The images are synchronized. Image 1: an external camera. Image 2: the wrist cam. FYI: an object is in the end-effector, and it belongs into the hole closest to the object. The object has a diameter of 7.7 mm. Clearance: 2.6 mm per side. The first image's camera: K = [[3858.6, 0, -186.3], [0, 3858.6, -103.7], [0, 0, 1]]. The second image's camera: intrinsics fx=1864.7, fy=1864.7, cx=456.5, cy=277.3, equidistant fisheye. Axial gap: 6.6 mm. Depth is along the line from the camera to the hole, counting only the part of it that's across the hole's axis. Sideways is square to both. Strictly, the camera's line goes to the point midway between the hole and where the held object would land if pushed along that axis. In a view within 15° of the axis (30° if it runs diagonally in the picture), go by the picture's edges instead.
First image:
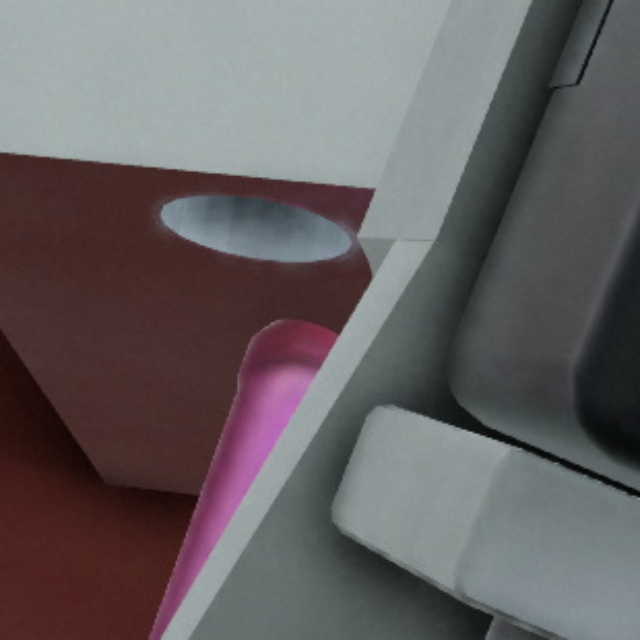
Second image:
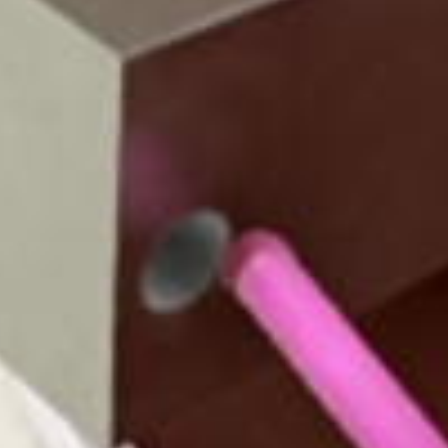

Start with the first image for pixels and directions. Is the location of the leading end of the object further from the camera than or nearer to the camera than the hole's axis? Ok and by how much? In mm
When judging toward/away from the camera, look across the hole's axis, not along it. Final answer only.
further, 2 mm
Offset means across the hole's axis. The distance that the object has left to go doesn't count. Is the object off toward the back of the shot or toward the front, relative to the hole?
Toward the back
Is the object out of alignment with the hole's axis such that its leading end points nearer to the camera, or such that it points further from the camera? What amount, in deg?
further, 7 degrees
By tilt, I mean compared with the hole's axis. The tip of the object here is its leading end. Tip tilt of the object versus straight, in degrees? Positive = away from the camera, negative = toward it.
+7°
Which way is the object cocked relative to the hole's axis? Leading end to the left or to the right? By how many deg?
right, 10 degrees
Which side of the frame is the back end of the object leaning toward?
Left
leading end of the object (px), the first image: [311, 341]
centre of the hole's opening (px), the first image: [255, 229]
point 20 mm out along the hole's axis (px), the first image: [210, 514]
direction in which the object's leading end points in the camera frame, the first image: [0.36, -0.82, 0.45]
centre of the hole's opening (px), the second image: [186, 262]
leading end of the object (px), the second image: [245, 251]
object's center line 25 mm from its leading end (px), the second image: [372, 408]
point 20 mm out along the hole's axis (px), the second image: [306, 355]
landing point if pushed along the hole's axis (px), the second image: [207, 222]
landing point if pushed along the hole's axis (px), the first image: [325, 249]
